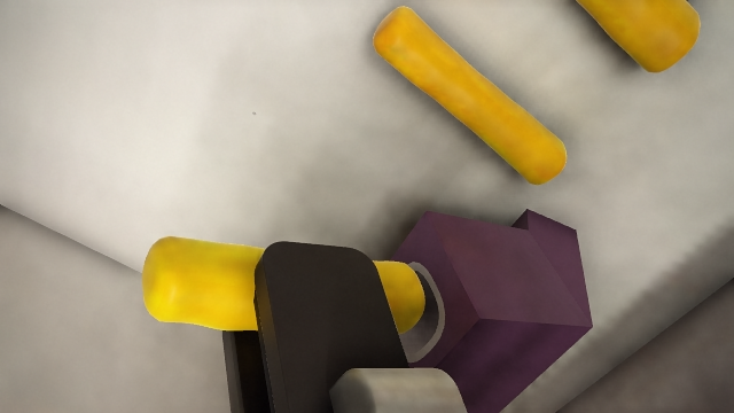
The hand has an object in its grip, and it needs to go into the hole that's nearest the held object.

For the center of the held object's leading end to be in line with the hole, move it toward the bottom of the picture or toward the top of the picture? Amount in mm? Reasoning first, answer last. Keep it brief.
Leading end at (410, 298), hole at (411, 311)
Gap along the axis ≈ 6.1 mm
Pushed straight in, it lands at (433, 300)
Its miss has a component of 12.5 px toward the top of the picture
Scale that way ≈ 4.69 px/mm
Offset = 12.5 / 4.69 = 2.7 mm
So: Down, 2.7 mm
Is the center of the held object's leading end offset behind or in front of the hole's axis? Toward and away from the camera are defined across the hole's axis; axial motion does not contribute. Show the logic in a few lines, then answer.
Leading end at (410, 298), hole at (411, 311)
Gap along the axis ≈ 6.1 mm
Pushed straight in, it lands at (433, 300)
Its miss has a component of 21.2 px toward the viewer
Scale that way ≈ 2.88 px/mm
Offset = 21.2 / 2.88 = 7.4 mm
So: In front
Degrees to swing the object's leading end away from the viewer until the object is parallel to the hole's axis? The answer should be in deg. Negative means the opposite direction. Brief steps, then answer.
Leading end at (410, 298)
50 mm back along its center line: (161, 277)
If it were straight, that would be at (163, 275)
The difference has a component of 1.3 px away from the viewer
At about 1.57 px/mm, that's 1.3 / 1.57 = 0.8 mm
Its tail end leans asin(0.8 / 50) = 1° that way, so its leading end points toward the viewer
So: +1
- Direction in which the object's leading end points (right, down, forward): [0.85, 0.15, 0.51]
